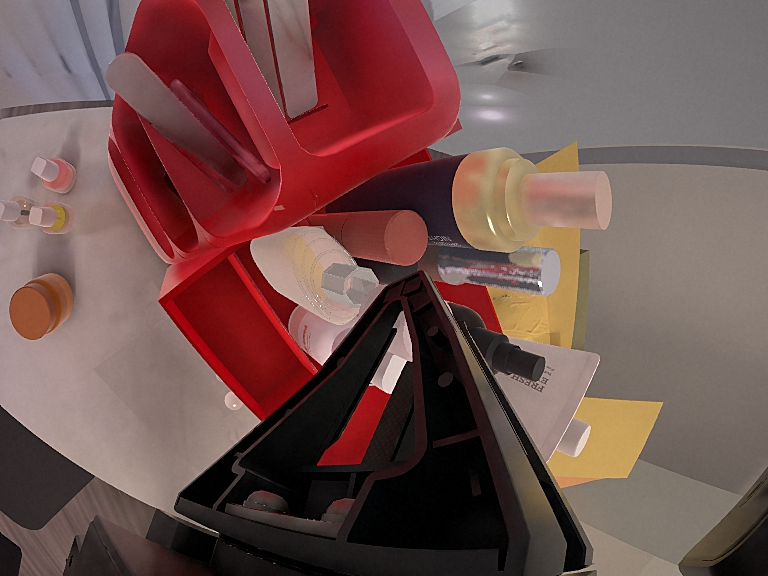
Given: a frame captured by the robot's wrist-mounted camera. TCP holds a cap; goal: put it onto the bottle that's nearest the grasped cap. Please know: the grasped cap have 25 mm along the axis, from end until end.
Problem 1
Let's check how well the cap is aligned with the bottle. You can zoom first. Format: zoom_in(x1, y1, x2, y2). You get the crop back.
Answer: zoom_in(300, 240, 430, 370)
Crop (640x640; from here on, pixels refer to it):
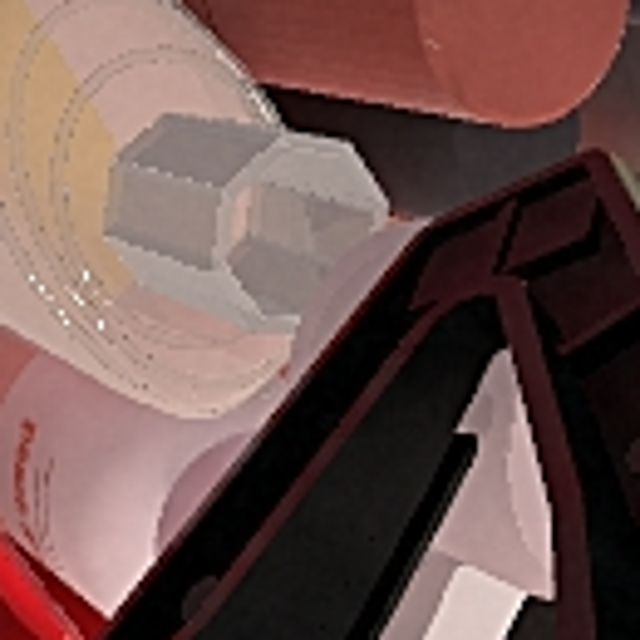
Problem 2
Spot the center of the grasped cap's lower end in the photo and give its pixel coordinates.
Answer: (420, 370)
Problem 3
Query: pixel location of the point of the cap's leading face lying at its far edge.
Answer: (532, 405)
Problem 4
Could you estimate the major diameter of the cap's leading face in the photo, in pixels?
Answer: 304 px
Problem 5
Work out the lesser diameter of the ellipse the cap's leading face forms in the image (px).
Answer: 247 px
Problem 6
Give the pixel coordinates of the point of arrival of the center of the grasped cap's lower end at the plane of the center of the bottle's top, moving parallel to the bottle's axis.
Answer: (280, 317)
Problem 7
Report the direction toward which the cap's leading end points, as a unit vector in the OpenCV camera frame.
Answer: [-0.55, -0.11, 0.83]
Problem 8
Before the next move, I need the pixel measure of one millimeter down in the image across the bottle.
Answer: 12.8
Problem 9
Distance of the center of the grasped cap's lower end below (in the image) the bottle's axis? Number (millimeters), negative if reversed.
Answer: 6.5
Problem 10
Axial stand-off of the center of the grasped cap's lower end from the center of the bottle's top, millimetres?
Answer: 18.9 mm
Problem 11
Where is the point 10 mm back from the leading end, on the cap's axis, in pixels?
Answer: (506, 398)
